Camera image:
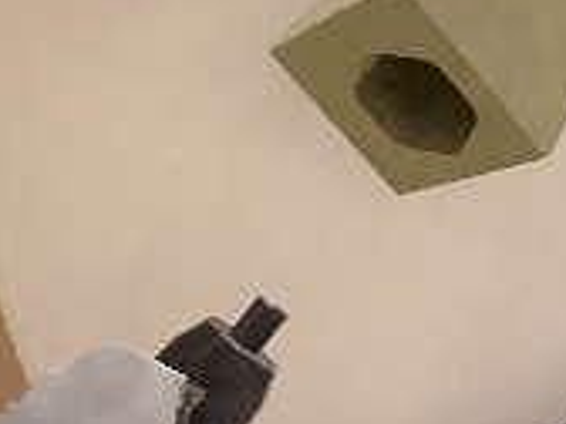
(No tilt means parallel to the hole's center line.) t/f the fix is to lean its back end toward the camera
true
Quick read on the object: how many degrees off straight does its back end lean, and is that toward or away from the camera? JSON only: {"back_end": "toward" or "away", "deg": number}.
{"back_end": "away", "deg": 28}
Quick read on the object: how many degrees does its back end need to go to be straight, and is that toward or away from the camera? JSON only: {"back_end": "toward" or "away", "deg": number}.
{"back_end": "toward", "deg": 28}
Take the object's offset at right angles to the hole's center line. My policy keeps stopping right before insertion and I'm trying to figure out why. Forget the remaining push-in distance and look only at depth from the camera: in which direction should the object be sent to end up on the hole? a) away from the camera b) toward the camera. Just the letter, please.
b
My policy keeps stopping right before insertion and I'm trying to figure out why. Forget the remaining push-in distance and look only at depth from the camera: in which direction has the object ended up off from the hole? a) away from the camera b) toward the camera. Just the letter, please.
a
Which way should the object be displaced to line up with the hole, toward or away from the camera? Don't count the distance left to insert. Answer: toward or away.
toward
